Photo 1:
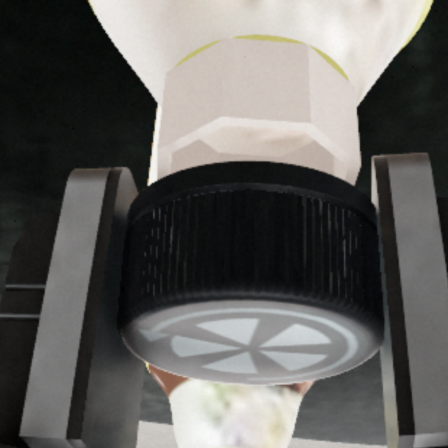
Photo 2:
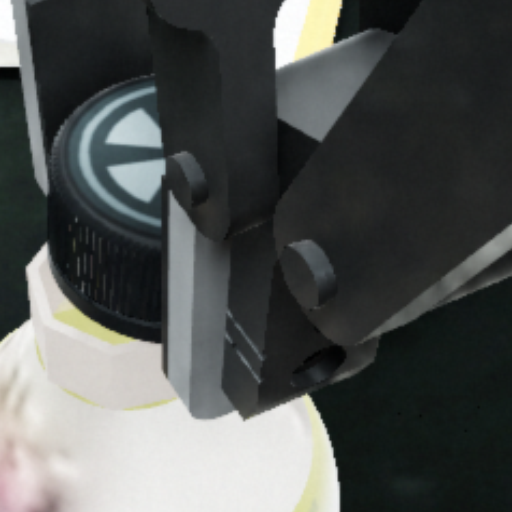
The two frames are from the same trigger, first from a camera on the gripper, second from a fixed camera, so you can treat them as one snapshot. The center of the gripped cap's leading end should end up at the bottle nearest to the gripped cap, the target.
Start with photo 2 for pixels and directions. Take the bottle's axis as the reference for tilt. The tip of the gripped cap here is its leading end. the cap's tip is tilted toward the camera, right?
yes
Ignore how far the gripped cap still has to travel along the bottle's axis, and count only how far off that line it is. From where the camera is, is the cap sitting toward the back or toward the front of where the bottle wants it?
back
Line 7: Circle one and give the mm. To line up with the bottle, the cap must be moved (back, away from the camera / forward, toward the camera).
Forward, toward the camera, 2.1 mm
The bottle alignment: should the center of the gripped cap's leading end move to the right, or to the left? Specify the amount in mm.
left, 5.7 mm
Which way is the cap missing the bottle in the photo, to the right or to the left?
It's missing it to the right.
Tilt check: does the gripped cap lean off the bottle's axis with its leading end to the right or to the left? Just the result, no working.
left
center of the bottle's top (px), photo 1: [256, 183]
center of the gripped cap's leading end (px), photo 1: [253, 227]
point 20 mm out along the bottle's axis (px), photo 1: [252, 332]
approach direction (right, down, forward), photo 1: [0.01, -0.75, 0.66]
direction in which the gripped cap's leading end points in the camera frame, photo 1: [0.01, -0.80, 0.61]
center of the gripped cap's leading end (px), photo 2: [172, 248]
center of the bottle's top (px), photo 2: [125, 274]
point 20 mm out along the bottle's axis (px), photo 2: [125, 161]
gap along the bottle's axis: 2.6 mm
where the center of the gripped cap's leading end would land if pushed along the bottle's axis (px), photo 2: [171, 262]
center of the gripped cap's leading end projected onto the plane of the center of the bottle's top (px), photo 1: [254, 211]
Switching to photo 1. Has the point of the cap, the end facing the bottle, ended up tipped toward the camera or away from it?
Toward the camera
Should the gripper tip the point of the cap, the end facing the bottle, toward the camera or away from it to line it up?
Away from it
